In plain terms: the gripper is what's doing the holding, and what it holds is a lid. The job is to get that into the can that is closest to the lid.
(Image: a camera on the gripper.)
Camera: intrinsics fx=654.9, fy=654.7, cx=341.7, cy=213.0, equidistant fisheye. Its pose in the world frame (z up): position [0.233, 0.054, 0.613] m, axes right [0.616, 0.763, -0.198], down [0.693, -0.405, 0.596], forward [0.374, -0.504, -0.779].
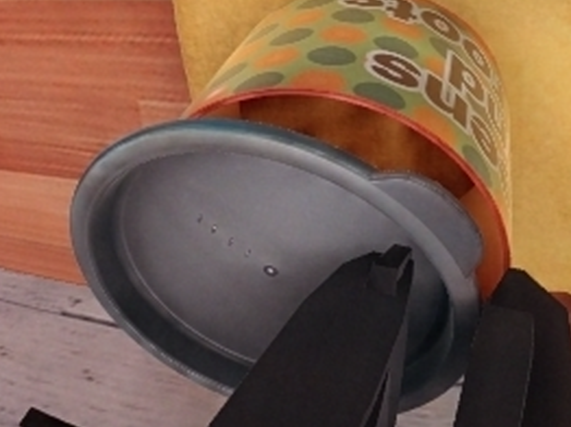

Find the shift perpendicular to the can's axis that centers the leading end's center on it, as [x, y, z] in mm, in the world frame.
[4.5, 3.0, 0.0]

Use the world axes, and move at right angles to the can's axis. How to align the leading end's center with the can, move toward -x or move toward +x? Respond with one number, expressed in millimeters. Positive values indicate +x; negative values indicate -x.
4

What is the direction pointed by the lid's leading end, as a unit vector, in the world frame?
[-0.05, 0.09, -0.99]

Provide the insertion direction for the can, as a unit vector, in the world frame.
[0.00, 0.00, -1.00]

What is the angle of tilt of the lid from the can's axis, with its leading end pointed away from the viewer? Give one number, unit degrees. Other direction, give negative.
-6

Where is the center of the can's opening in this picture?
(314, 263)

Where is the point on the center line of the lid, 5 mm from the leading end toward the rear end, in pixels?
(264, 298)

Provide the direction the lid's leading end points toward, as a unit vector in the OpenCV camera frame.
[0.23, -0.67, 0.71]

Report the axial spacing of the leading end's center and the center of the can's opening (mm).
6 mm

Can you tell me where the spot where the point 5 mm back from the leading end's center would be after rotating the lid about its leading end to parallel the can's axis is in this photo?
(265, 296)

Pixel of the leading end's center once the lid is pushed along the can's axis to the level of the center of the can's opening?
(283, 252)

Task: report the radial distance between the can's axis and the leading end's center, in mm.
5 mm
